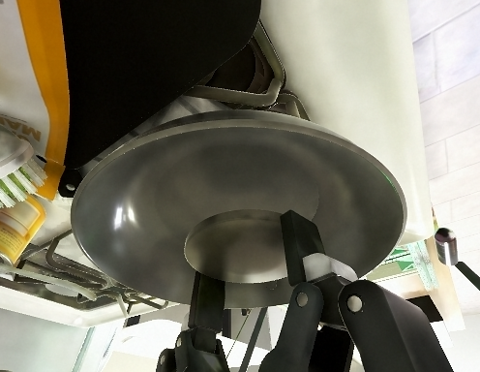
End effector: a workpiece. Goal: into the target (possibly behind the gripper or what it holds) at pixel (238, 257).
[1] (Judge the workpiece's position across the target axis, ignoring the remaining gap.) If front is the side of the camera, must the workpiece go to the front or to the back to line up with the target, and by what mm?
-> To the back, 16.8 mm.

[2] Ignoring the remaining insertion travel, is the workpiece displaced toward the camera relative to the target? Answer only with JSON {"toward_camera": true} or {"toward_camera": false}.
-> {"toward_camera": true}

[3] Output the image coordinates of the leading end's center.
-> (247, 247)

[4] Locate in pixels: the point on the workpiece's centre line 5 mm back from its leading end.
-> (248, 255)

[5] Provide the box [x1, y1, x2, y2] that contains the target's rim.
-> [77, 127, 399, 307]

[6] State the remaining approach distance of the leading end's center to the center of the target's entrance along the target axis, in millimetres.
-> 2.6 mm

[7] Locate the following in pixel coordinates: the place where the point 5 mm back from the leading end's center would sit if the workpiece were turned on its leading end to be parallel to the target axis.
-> (248, 255)

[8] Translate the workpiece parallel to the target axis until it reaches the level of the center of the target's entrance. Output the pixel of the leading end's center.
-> (247, 244)

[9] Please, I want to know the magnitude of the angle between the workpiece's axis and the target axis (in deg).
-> 0
